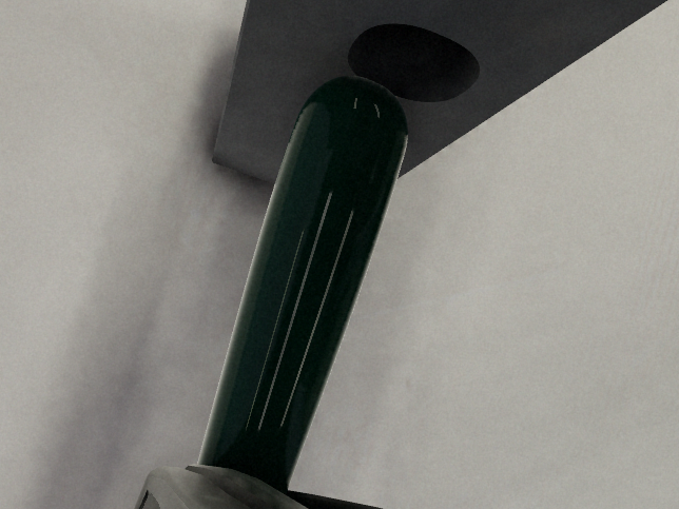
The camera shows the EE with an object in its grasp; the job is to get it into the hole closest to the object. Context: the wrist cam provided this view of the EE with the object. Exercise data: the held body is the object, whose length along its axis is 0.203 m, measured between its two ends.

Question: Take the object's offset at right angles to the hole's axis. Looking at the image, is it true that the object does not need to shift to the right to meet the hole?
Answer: No
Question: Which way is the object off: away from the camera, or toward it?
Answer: away
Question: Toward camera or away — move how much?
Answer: 1.2 mm toward the camera.
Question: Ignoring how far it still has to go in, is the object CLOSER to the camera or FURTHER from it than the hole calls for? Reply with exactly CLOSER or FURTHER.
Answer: FURTHER
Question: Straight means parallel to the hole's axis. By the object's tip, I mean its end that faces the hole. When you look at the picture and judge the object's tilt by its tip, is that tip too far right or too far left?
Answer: The tip is too far right.
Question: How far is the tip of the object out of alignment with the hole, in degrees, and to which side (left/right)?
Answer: 3 degrees, right
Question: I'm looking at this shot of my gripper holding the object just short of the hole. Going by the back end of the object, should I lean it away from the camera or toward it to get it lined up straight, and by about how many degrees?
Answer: Toward the camera, 3°
